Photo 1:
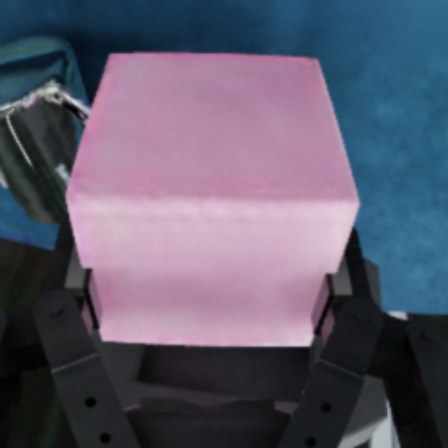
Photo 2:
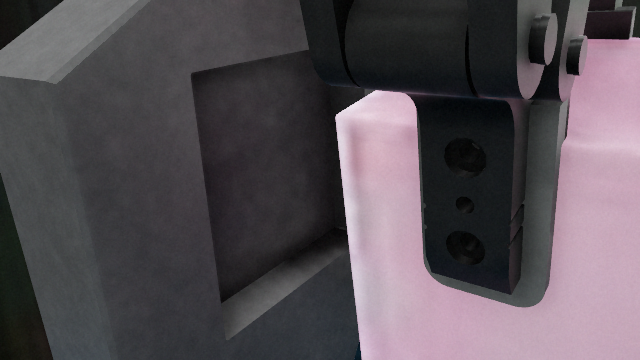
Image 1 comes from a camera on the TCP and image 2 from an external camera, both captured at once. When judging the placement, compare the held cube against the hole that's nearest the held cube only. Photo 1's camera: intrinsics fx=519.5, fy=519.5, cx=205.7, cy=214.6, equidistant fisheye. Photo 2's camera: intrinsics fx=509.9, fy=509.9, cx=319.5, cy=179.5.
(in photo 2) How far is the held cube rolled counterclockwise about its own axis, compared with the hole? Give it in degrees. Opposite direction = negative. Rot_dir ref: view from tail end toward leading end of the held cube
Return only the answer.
7
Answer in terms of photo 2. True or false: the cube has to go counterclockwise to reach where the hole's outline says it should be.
False.
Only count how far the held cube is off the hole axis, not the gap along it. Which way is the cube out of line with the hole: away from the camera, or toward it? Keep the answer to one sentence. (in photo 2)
It is out of line away from the camera.
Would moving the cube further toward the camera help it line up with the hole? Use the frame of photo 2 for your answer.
Yes
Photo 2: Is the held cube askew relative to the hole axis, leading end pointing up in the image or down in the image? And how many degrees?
0°
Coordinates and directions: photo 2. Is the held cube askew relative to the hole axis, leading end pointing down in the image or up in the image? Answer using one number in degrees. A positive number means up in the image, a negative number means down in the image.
0
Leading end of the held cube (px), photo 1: [207, 265]
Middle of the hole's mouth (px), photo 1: [231, 318]
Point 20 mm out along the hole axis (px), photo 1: [235, 291]
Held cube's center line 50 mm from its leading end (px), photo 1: [212, 163]
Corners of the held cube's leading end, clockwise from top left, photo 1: [124, 197], [291, 201], [310, 347], [101, 342]
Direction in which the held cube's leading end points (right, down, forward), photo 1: [-0.03, 0.68, 0.73]
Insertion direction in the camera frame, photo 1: [-0.03, 0.68, 0.73]
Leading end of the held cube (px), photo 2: [417, 190]
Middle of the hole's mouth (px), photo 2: [301, 175]
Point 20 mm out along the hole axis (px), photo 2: [361, 187]
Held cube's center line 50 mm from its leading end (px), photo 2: [627, 233]
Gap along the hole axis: 30.8 mm
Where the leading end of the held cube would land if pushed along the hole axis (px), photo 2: [325, 172]
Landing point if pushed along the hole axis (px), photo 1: [205, 309]
